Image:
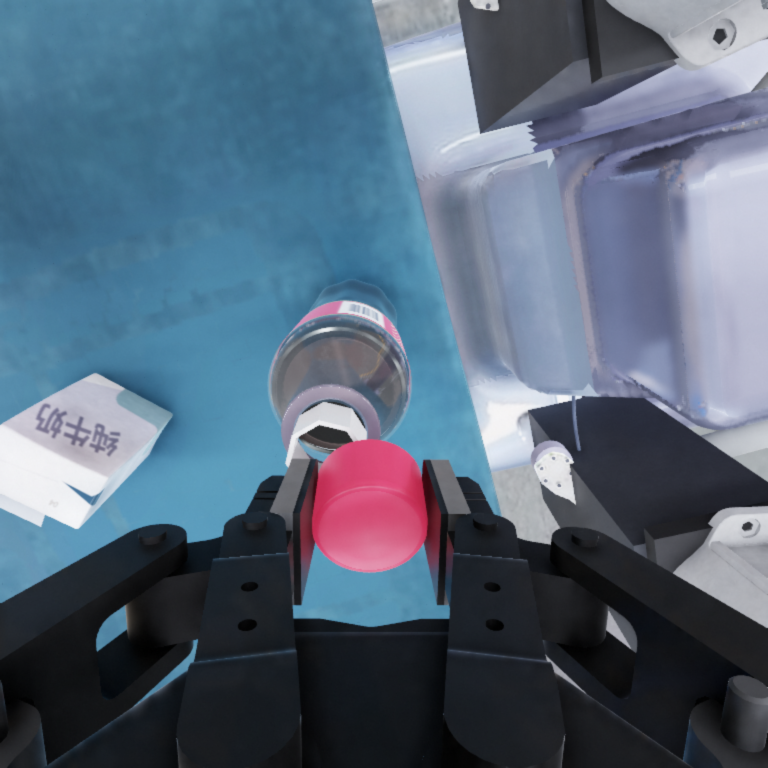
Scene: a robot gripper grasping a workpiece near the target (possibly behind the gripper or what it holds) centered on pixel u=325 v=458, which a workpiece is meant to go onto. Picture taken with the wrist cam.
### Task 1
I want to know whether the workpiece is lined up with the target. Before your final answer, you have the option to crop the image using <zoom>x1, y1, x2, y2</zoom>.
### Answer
<zoom>200, 370, 470, 640</zoom>
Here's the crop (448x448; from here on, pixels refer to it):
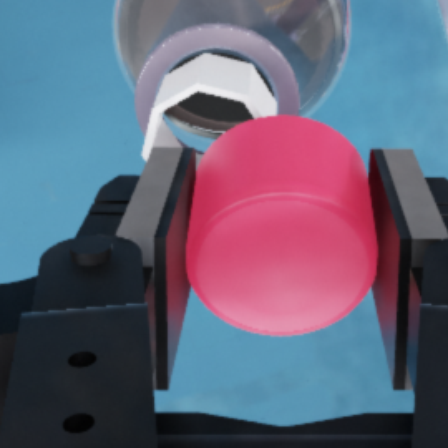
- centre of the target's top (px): (208, 146)
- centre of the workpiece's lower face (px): (281, 189)
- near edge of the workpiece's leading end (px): (292, 115)
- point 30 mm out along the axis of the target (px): (191, 226)
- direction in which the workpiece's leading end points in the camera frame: [-0.03, -0.45, 0.89]
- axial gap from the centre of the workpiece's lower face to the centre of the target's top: 12.5 mm
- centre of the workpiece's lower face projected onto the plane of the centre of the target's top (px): (282, 158)
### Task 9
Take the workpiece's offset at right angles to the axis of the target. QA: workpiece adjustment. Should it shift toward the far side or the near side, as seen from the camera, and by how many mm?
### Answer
Near side, 0.9 mm
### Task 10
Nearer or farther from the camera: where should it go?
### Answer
nearer
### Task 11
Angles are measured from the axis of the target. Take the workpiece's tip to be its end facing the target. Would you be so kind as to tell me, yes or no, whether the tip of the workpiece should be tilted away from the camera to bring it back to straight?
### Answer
Yes
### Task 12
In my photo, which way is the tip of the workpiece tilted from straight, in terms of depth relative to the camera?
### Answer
Toward the camera
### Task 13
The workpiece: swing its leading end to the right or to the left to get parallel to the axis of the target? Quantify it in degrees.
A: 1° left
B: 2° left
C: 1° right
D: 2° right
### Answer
D
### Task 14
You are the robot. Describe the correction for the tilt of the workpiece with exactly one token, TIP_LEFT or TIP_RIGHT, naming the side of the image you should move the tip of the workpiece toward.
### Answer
TIP_RIGHT
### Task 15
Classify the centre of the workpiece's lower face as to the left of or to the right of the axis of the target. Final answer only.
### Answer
right
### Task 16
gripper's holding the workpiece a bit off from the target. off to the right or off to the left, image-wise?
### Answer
to the right
